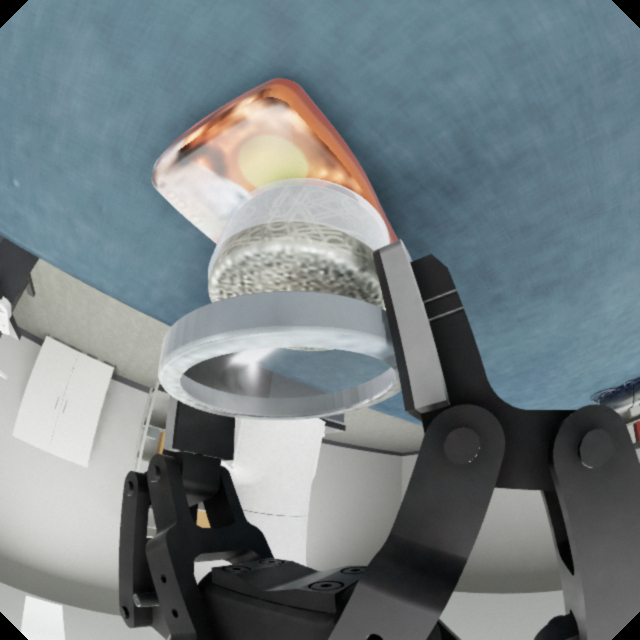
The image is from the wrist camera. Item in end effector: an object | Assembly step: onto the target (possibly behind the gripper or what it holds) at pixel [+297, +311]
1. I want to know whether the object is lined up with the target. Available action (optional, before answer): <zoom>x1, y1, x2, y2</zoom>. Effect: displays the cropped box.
<zoom>130, 80, 470, 420</zoom>
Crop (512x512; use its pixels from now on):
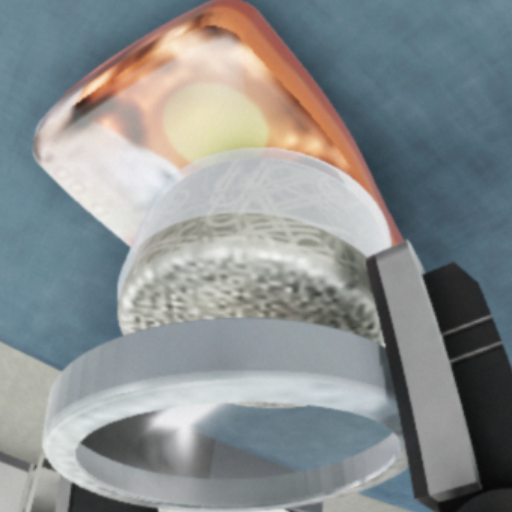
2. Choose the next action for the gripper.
Tilt the object's back end 9° to the left, pivoting on its leading end. Shift the object 4.8 mm further from the camera. Then push it straight on.
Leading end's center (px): [236, 428]
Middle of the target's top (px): [251, 348]
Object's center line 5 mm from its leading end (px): [237, 456]
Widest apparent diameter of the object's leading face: 371 px
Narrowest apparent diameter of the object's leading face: 163 px
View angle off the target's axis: 56°
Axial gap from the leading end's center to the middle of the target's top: 19.7 mm
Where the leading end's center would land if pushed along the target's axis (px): [249, 334]
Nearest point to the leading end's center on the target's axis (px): [239, 439]
